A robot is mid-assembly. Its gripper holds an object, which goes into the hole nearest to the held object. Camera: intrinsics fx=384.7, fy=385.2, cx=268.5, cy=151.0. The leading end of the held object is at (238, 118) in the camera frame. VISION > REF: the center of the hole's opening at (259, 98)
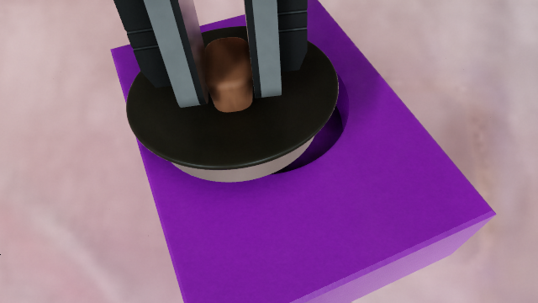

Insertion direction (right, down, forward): [0.00, 0.57, 0.82]
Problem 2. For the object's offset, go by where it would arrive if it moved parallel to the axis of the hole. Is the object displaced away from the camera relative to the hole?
No
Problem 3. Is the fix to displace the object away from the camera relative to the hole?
Yes
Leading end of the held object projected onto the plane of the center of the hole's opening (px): (239, 127)
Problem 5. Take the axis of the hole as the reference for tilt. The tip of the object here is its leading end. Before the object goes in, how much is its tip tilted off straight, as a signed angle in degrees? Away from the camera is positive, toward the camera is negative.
-6°
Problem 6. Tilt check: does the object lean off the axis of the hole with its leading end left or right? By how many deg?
Right, 4 degrees
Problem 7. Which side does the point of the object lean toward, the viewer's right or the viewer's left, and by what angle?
The viewer's right, 4°
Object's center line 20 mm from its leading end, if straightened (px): (233, 70)
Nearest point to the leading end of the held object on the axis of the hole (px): (259, 88)
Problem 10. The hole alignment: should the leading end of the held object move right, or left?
Right
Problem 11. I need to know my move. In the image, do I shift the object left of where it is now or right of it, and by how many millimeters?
Right of it, 7.3 mm
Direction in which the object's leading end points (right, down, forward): [0.07, 0.65, 0.76]
